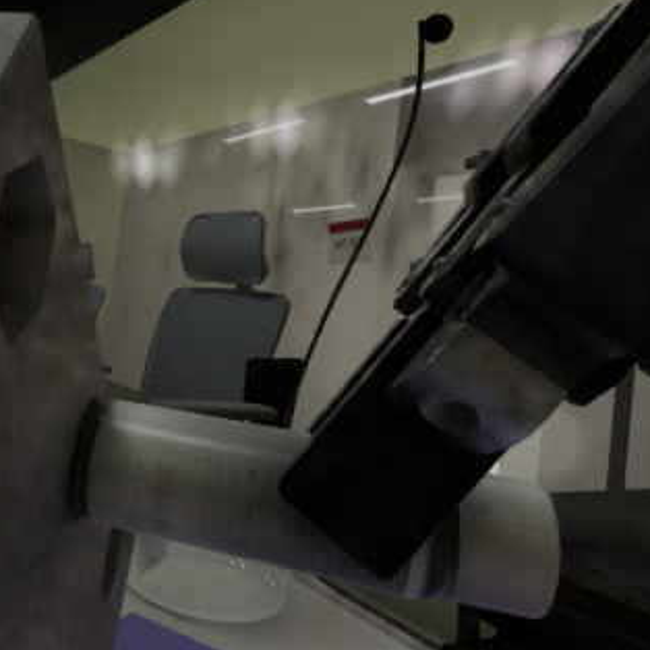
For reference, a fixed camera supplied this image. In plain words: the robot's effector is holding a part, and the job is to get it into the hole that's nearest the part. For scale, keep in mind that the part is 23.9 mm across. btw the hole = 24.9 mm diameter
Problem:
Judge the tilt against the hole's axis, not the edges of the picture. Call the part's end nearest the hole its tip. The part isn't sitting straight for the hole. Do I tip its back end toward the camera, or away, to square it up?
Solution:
Away

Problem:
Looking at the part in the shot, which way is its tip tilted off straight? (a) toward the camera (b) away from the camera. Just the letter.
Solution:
b

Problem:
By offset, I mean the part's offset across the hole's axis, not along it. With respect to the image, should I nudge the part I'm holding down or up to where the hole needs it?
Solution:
down

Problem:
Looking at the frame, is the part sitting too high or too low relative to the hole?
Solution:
Too high

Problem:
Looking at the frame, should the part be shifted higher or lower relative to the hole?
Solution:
Lower
